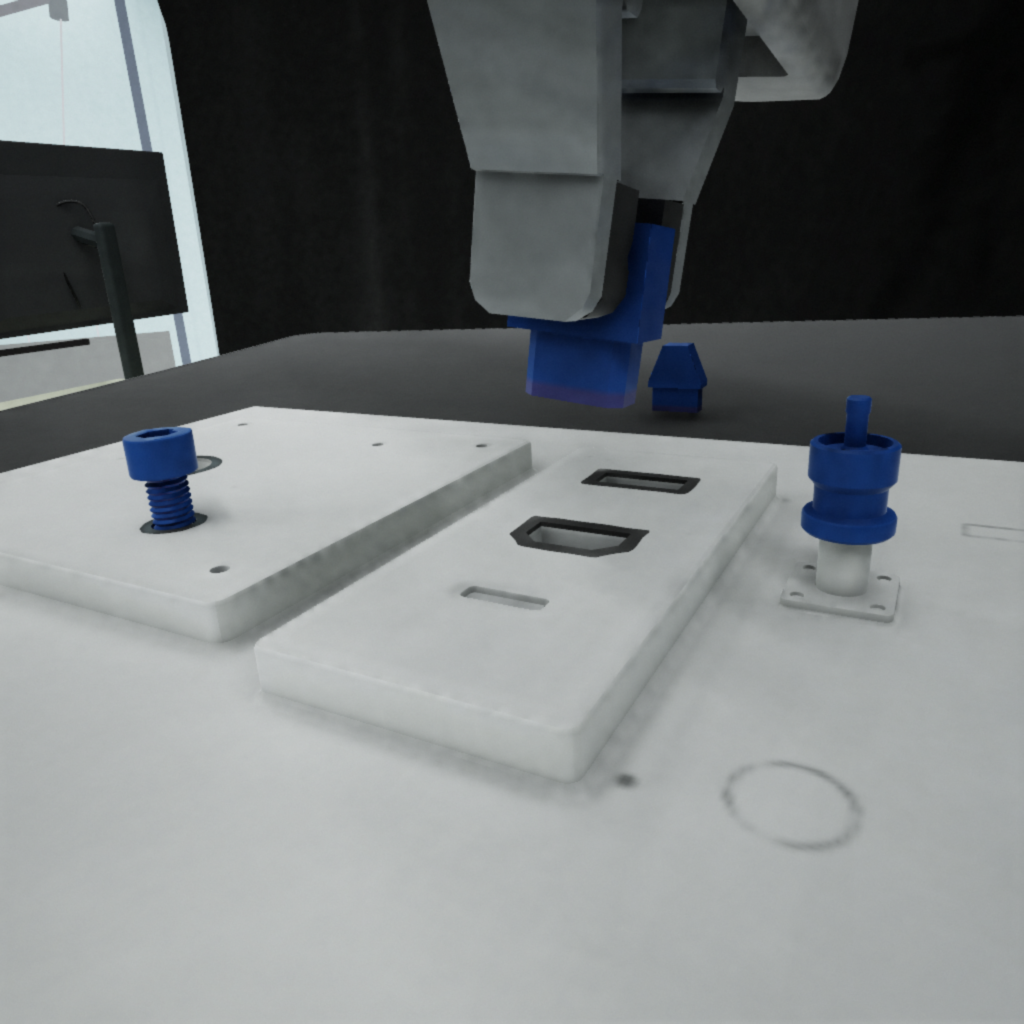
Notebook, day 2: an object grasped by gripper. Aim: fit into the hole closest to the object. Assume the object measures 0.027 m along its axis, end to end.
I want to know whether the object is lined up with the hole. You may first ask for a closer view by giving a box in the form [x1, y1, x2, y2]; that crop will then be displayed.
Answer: [340, 290, 770, 720]
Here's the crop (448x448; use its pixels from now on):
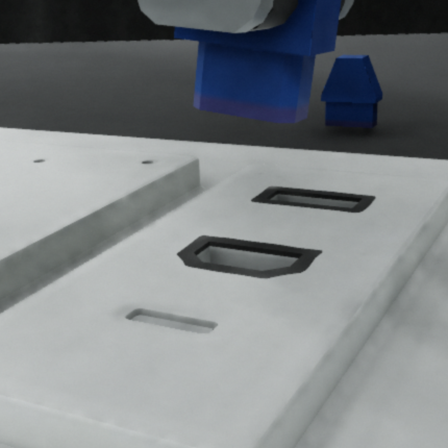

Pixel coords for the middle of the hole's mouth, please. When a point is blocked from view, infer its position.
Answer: [243, 256]

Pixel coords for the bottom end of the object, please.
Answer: [247, 113]

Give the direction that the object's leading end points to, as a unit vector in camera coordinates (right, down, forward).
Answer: [-0.08, 0.94, 0.32]

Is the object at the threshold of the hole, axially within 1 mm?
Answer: no

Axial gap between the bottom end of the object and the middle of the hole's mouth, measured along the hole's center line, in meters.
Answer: 0.0272 m

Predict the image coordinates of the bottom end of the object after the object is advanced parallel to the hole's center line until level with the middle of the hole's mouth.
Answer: [250, 276]

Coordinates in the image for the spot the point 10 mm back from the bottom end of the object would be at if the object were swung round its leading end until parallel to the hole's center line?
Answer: [245, 47]

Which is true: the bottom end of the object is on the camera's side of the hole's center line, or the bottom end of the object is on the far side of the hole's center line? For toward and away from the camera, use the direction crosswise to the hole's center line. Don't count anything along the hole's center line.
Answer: camera's side

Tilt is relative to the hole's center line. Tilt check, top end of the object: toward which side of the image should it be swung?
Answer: Left

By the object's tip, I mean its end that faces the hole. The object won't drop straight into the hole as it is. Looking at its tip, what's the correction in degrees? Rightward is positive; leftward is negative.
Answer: +7°
